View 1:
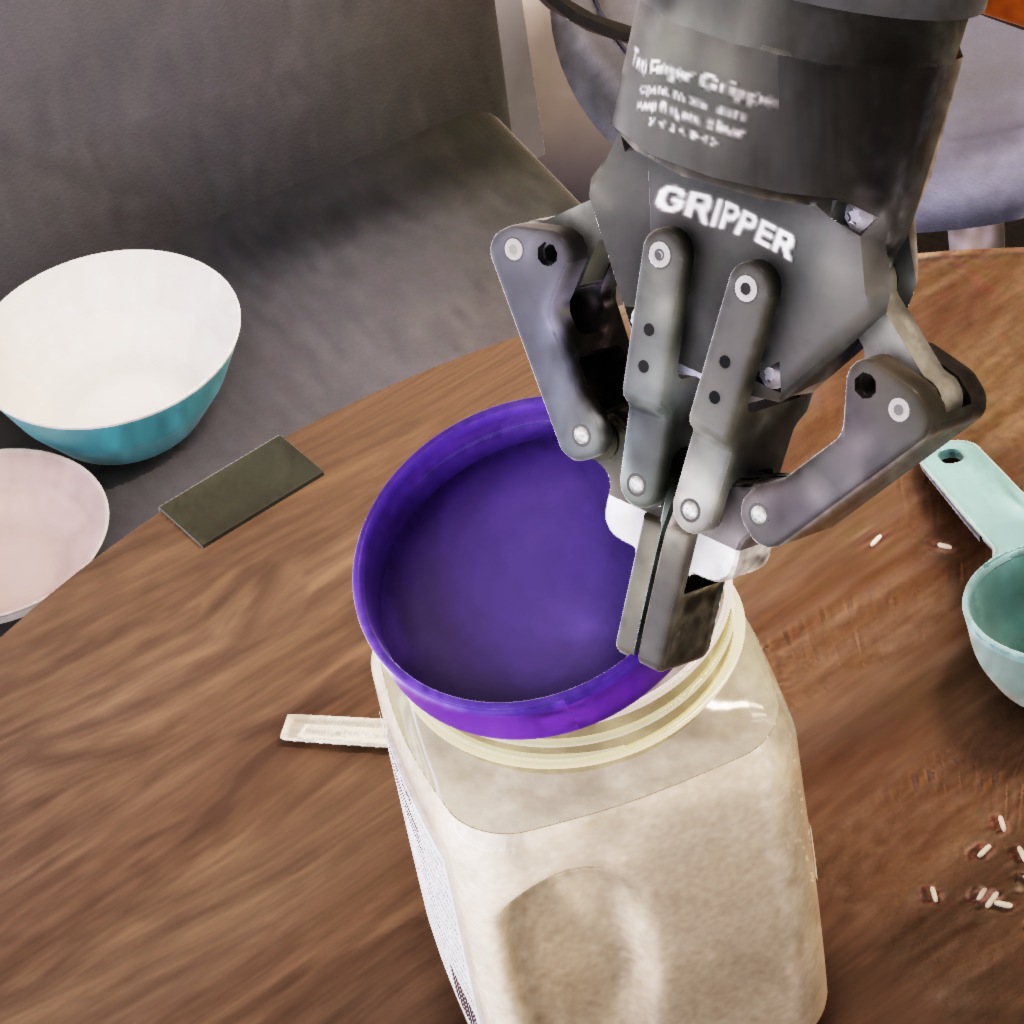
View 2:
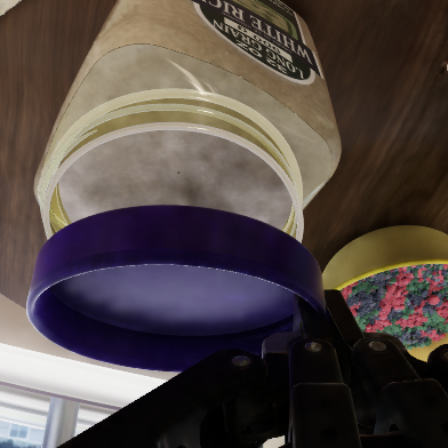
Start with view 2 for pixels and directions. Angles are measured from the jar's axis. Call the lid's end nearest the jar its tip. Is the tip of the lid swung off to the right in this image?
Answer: No.

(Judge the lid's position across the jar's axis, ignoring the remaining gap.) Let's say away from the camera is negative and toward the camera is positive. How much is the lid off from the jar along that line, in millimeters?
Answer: -7.6 mm

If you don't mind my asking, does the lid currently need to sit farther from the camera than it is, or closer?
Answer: closer

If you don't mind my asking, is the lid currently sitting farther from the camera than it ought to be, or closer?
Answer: farther

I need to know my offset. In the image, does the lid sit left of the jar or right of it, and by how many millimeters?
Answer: Right of it, 4.2 mm

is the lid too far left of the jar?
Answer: no

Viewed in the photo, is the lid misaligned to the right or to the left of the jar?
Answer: Right

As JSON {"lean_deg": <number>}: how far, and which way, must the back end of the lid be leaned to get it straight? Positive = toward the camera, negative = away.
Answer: {"lean_deg": 14}

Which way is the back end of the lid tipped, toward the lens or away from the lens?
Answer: Away from the lens

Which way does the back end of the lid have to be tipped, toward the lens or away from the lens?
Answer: Toward the lens
